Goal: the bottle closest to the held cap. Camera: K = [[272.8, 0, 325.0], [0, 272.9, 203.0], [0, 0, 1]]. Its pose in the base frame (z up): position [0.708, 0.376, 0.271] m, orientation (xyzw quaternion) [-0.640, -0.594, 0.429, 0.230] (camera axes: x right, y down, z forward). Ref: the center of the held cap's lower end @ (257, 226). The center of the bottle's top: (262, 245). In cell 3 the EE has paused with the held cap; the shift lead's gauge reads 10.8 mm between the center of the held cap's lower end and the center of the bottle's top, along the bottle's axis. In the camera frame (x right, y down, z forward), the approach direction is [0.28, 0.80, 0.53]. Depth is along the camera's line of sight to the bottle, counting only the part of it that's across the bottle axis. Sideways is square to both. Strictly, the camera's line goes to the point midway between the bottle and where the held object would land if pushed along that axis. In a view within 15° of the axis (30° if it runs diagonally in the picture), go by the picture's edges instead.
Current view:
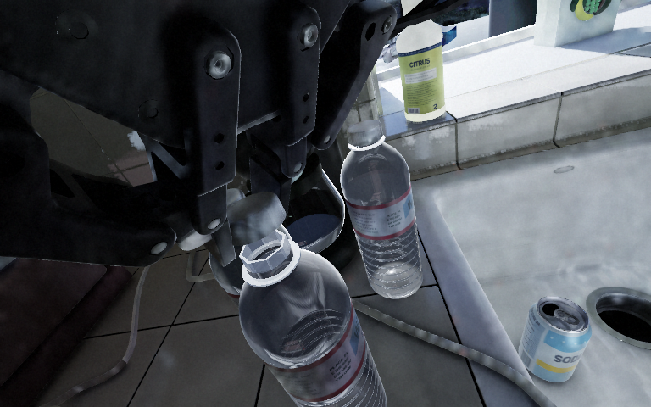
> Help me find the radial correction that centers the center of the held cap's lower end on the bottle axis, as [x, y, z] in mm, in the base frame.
[1.5, -1.5, 0.0]
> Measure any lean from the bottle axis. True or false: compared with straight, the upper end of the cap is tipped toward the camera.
False
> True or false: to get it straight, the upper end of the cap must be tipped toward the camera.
True
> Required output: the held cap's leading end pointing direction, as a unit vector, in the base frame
[0.09, 0.06, -0.99]
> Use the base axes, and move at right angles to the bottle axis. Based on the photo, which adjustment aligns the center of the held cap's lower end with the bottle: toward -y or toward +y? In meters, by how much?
0.0015 m -y
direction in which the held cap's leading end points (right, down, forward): [0.33, 0.84, 0.43]
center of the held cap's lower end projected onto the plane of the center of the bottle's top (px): (265, 242)
